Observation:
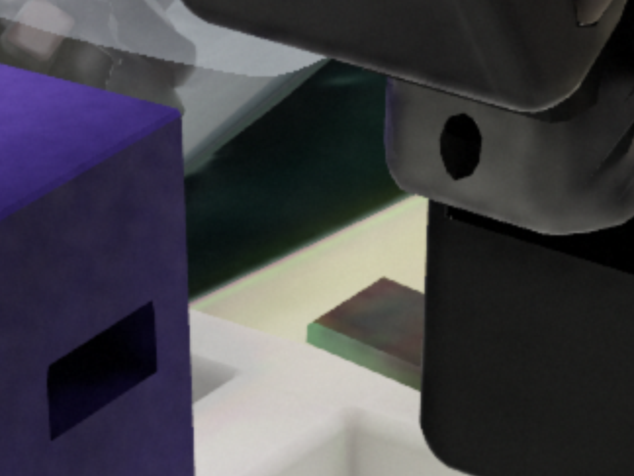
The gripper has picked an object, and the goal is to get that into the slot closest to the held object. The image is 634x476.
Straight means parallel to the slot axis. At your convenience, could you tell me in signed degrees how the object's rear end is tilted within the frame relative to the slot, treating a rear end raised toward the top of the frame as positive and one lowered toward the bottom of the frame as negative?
-5.8°
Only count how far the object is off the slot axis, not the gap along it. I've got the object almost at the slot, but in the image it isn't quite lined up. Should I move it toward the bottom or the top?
bottom
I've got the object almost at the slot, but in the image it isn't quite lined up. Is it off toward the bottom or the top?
top
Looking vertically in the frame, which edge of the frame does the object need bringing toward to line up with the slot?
The bottom edge
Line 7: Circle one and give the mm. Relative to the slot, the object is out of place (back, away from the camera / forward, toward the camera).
Forward, toward the camera, 4.9 mm
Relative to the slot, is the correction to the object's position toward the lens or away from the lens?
Away from the lens
